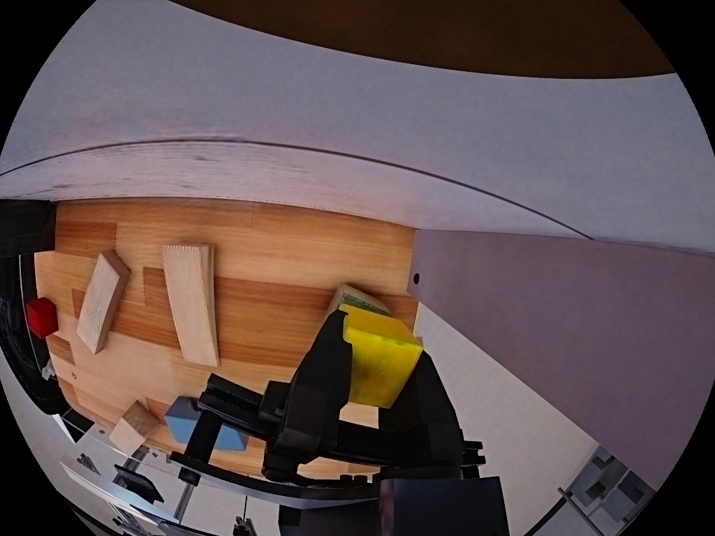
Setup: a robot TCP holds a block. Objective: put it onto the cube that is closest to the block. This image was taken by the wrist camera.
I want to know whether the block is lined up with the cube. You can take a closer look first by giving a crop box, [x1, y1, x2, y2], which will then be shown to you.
[250, 230, 430, 410]
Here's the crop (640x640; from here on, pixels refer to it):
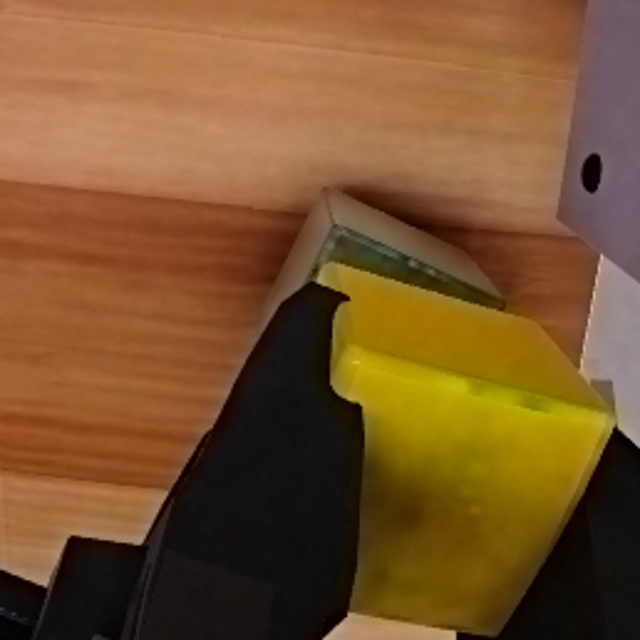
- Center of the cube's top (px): (382, 349)
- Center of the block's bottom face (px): (396, 394)
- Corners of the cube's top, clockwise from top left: (335, 222), (512, 303), (424, 461), (250, 392)
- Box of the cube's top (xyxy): [250, 222, 512, 461]
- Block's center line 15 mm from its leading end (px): (416, 449)
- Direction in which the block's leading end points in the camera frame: [-0.13, -0.15, 0.98]
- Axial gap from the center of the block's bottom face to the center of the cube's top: 24 mm
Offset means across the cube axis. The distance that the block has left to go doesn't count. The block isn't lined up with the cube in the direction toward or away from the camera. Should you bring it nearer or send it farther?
Farther
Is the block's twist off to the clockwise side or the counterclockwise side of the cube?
counterclockwise
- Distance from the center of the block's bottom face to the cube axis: 4 mm
